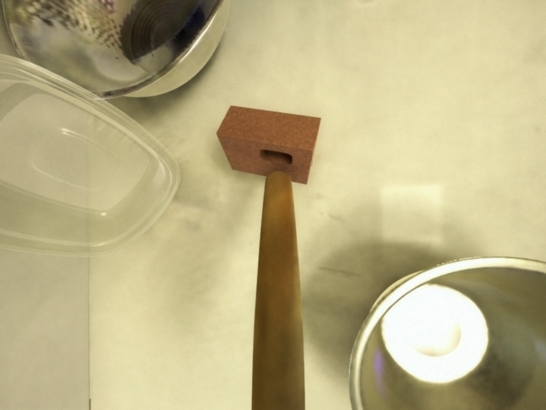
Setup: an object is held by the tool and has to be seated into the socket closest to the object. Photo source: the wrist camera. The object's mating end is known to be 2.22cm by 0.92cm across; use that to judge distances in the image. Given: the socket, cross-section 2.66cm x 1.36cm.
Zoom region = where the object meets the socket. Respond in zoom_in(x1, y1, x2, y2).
zoom_in(210, 130, 350, 270)
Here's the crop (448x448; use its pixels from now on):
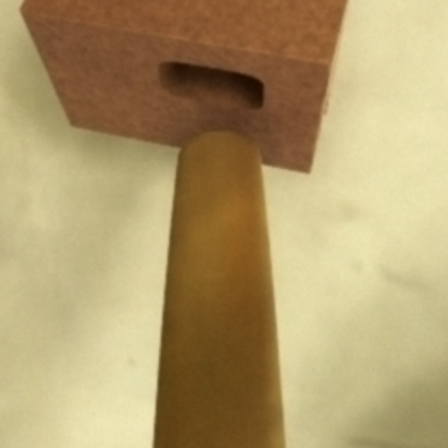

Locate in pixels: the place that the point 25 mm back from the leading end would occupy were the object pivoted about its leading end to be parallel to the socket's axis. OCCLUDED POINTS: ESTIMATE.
(193, 227)

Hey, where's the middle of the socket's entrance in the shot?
(210, 86)

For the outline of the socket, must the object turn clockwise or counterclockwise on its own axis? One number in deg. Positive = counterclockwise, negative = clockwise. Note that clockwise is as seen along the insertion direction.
-2

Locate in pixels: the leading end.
(219, 143)

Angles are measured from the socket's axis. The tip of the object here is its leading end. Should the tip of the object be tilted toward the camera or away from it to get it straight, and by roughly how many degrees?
Toward the camera, 15°

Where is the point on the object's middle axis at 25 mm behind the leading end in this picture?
(219, 219)

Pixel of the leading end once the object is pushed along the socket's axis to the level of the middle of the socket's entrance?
(226, 119)

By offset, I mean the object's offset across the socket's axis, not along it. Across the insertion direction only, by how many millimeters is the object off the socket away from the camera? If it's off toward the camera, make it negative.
+12 mm

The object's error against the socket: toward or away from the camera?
Away

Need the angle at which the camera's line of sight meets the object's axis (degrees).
45

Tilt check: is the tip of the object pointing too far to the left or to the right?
left

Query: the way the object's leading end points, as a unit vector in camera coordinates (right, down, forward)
[0.02, -0.81, 0.59]
